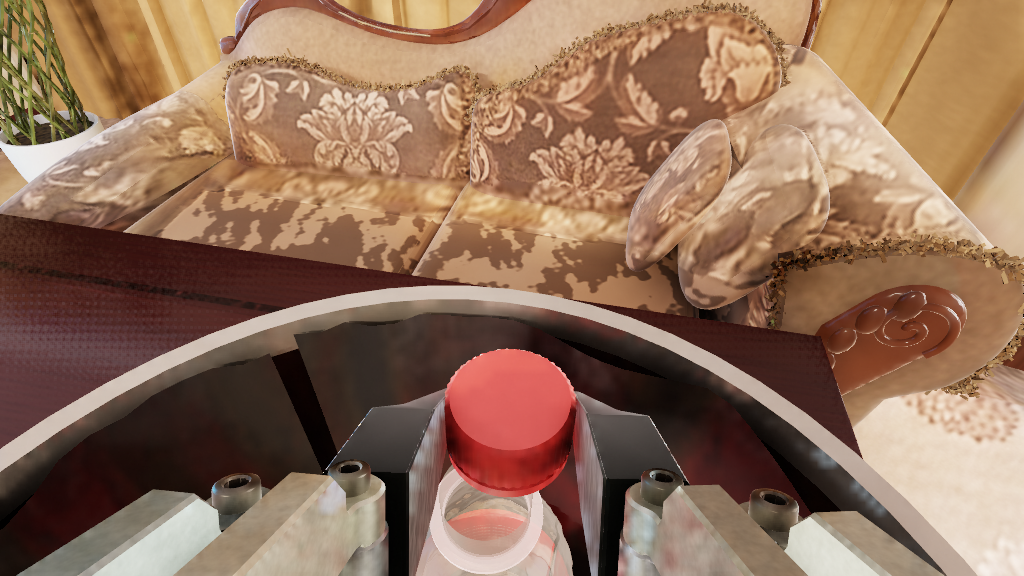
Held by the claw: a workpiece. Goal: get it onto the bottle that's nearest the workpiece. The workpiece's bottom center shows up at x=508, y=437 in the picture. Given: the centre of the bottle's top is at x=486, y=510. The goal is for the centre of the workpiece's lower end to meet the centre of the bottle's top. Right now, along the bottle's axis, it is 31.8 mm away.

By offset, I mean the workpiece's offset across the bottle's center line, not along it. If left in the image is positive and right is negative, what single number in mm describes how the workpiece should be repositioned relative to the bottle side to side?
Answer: +5.8 mm
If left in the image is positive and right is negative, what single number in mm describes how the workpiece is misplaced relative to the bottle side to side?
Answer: -5.8 mm
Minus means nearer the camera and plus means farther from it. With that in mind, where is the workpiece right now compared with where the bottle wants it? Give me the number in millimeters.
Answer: +3.7 mm
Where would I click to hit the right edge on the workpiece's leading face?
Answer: x=570, y=437
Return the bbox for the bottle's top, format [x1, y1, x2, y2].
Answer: [428, 457, 543, 571]
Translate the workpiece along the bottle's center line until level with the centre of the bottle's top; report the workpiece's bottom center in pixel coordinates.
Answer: x=506, y=497
